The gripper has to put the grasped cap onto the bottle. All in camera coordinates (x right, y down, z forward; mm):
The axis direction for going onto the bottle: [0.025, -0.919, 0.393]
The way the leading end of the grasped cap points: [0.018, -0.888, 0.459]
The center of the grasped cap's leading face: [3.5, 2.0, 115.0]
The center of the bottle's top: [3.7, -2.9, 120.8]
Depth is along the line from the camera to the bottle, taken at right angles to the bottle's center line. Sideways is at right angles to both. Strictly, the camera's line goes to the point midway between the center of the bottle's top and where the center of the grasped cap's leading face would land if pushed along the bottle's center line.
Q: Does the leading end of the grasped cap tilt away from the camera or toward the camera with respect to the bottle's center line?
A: away
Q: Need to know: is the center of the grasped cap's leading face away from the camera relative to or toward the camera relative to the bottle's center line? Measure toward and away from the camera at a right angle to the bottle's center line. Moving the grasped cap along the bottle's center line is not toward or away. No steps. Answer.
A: toward
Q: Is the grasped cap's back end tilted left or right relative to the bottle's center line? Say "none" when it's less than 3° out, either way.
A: none
